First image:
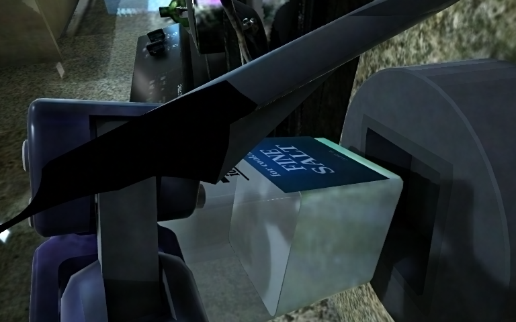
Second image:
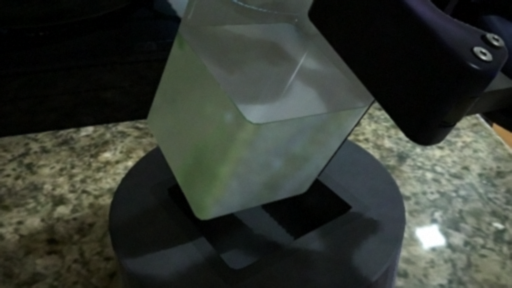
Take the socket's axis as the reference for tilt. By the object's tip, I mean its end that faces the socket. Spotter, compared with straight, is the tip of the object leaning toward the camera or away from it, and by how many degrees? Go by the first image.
Away from the camera, 24.2°
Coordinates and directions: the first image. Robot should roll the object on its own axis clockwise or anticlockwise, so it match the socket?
anticlockwise
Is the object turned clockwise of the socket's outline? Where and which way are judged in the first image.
Yes.
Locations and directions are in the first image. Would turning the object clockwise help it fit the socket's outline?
No.
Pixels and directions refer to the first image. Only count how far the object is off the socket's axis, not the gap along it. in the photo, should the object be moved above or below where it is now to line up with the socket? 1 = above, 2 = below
2
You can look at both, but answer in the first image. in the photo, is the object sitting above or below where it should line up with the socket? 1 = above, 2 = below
1
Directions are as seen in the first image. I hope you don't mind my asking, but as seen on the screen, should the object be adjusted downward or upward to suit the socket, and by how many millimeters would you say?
Downward, 4.8 mm
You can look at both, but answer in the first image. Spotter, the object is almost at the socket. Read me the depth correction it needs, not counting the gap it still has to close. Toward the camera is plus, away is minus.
+19.7 mm
